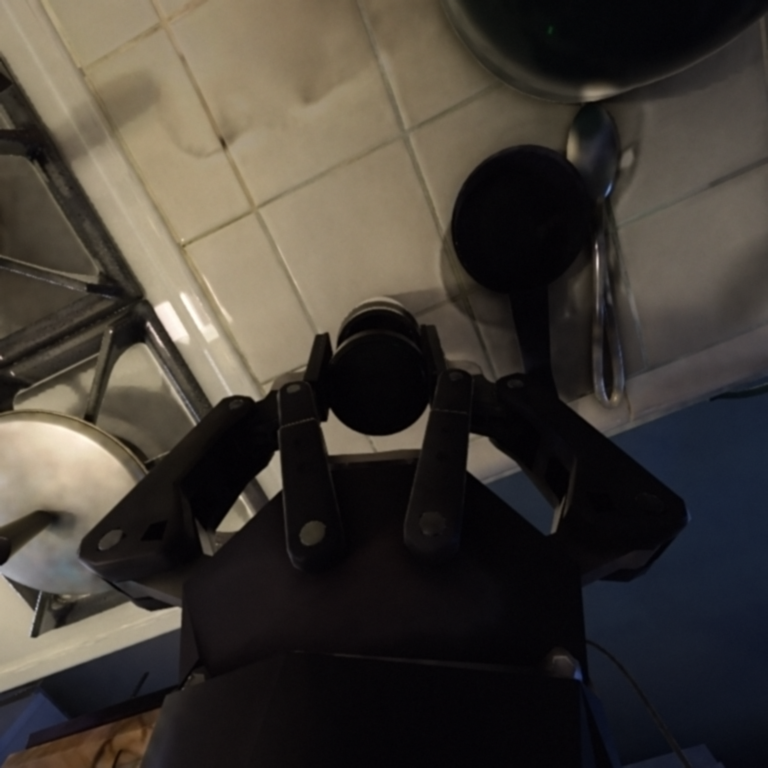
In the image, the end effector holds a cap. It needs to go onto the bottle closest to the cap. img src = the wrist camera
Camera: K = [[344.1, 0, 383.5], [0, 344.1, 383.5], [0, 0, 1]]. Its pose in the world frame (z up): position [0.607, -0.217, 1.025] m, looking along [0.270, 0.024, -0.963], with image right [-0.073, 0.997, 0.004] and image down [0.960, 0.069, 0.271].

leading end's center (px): [378, 378]
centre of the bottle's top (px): [379, 352]
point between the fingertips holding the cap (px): [377, 345]
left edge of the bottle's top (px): [335, 352]
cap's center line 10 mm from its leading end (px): [378, 385]
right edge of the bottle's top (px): [423, 352]
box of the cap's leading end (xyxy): [329, 328, 428, 423]
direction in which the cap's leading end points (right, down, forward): [0.00, -0.31, 0.95]
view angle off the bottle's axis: 11 degrees

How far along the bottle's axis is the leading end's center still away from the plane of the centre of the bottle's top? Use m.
Unclear when looking along the axis: about 0.0000 to 0.0150 m. A look from the side would help.
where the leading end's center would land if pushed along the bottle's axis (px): [378, 374]

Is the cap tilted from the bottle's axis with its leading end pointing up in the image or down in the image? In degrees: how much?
up, 2 degrees

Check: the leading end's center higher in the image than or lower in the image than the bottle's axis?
lower

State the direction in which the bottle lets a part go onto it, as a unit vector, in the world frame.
[0.00, 0.00, -1.00]

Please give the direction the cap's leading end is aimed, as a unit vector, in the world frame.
[-0.04, 0.00, -1.00]

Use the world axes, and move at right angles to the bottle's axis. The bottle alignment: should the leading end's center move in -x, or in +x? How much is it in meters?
-x, 0.0104 m
